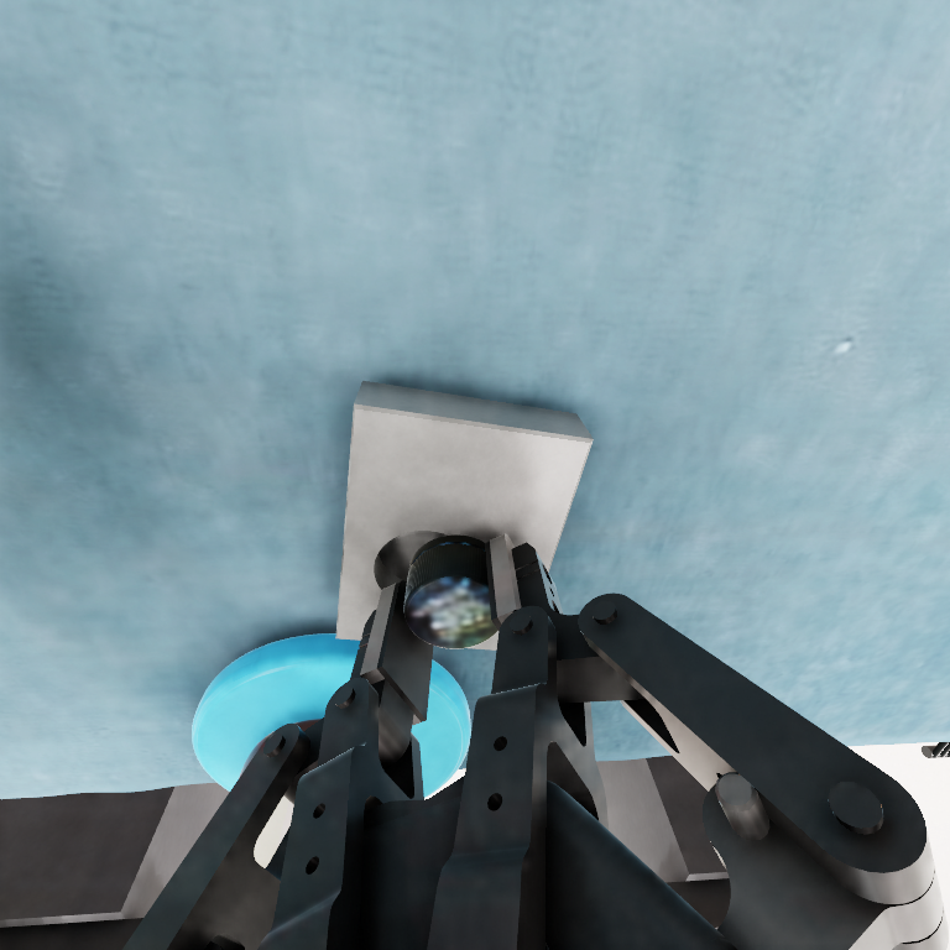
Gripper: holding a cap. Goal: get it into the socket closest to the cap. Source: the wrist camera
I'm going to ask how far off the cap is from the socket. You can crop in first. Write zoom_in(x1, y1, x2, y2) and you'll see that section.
zoom_in(300, 460, 560, 720)
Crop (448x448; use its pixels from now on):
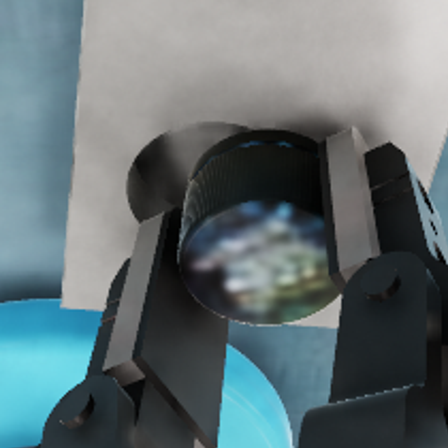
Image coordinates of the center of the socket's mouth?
[215, 193]
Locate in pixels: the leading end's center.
[268, 192]
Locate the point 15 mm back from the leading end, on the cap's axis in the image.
[270, 251]
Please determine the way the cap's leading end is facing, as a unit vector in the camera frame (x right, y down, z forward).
[-0.06, -0.49, 0.87]
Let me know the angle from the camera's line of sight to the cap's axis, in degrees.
41°
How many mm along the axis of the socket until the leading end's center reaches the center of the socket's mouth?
0.5 mm
